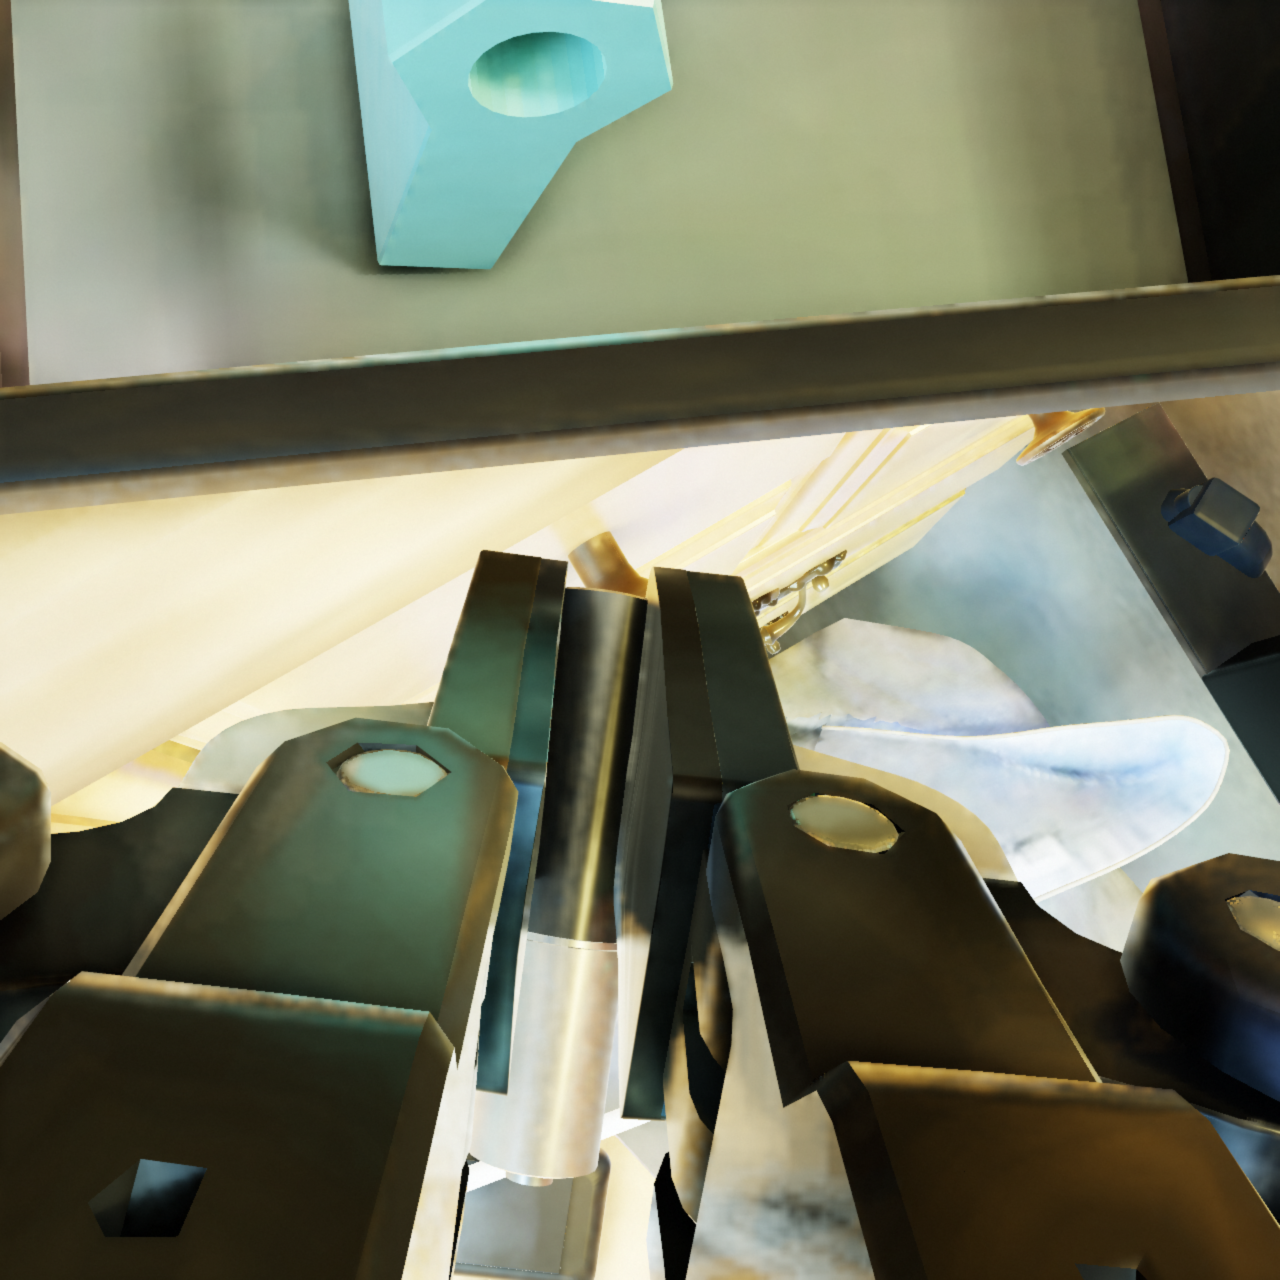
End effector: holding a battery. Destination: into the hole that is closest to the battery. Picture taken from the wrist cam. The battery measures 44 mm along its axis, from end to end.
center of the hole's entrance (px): (537, 76)
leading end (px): (607, 598)
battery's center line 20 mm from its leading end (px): (572, 853)
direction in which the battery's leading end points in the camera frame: [0.13, -0.98, 0.12]
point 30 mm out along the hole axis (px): (581, 409)
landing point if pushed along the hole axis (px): (534, 50)
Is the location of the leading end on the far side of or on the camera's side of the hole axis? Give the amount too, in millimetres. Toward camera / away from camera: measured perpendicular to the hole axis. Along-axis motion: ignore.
4 mm to the camera's side
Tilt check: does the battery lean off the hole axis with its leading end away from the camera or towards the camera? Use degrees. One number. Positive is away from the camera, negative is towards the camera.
-1
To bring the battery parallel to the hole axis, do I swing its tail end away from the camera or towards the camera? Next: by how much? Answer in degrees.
1° towards
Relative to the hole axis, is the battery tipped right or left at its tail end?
left
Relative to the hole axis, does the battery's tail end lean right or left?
left
